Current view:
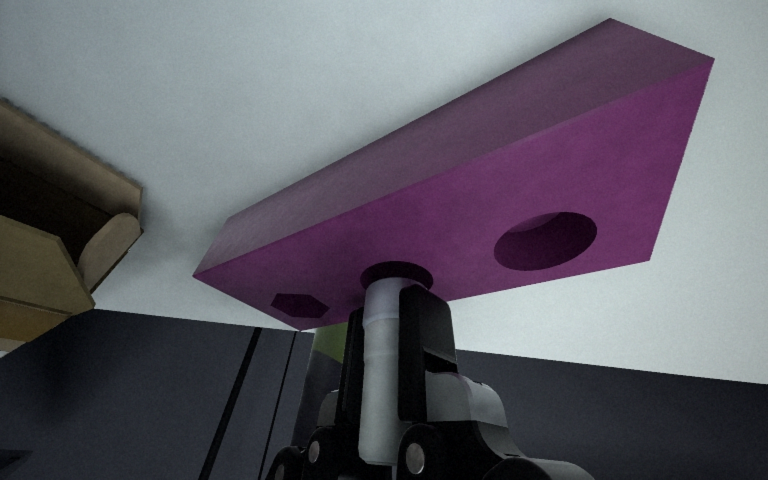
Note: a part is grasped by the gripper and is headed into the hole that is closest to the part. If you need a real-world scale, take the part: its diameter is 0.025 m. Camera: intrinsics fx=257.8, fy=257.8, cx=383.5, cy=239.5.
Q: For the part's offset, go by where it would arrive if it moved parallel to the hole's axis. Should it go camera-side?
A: Yes.

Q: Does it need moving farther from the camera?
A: No.
